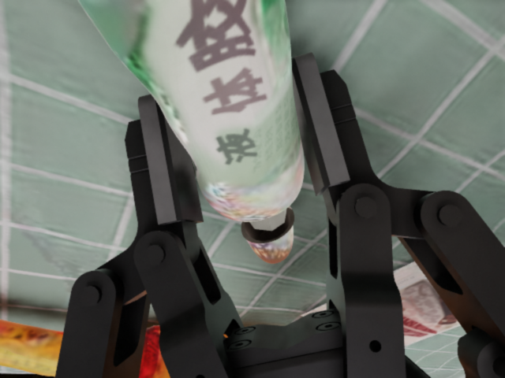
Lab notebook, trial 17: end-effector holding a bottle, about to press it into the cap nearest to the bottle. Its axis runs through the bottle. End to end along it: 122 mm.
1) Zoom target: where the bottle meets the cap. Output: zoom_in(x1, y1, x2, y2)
zoom_in(100, 50, 360, 310)
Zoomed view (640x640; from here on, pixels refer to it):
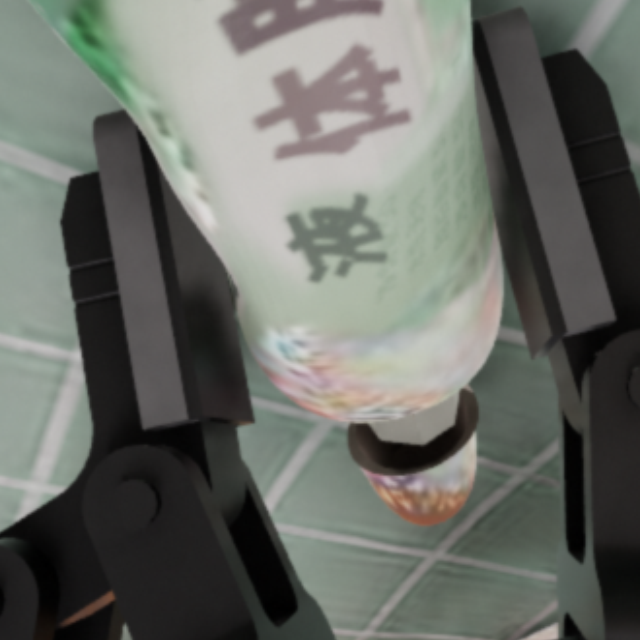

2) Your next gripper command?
Swing the bottle's back end 9° further from the camera, pivoting on its leading end. Shift the bottle 1.8 mm to the left and 2.4 mm nearer to the camera. Then push it straight in.

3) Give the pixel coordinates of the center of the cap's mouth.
[410, 421]

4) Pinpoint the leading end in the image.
[412, 396]

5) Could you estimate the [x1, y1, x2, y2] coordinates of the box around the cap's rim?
[356, 378, 467, 469]

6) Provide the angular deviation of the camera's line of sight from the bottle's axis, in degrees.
32°

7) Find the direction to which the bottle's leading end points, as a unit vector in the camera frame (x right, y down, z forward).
[0.22, 0.55, 0.81]

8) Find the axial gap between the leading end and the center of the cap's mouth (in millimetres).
3.0 mm

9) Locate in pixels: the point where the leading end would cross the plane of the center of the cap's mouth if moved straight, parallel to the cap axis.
[417, 407]
